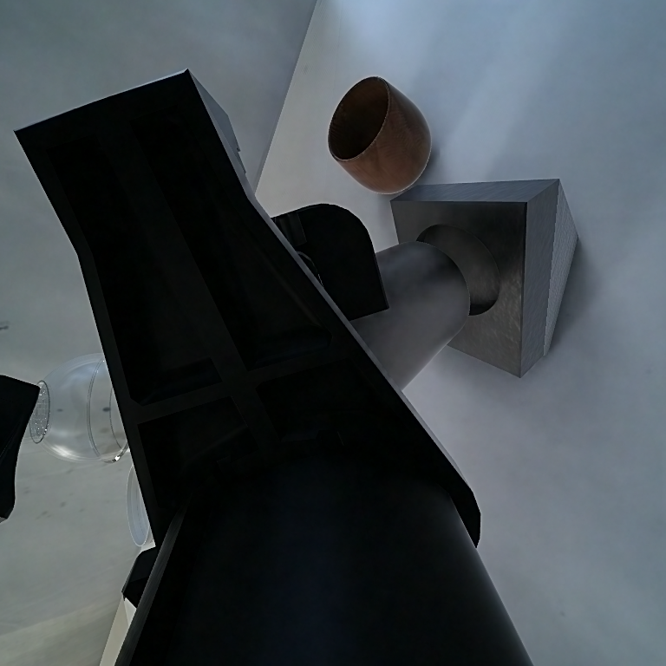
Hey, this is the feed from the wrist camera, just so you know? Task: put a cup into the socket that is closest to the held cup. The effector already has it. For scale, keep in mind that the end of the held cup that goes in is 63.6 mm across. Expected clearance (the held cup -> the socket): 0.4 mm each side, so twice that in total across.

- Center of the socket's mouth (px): [451, 272]
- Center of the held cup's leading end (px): [422, 292]
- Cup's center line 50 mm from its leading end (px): [362, 330]
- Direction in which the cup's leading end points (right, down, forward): [0.75, -0.46, 0.47]
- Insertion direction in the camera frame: [0.78, -0.55, 0.31]
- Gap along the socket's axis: 30.0 mm
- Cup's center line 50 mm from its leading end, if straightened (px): [358, 338]
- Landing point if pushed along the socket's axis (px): [454, 267]
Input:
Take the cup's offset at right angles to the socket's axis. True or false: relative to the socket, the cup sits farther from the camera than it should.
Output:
False
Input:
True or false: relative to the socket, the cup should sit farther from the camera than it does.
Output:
True
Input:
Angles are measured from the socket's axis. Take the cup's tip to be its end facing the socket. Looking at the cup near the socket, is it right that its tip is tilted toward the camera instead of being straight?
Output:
No
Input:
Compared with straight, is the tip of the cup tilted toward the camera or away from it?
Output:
The tip is tilted 10° away from the camera.
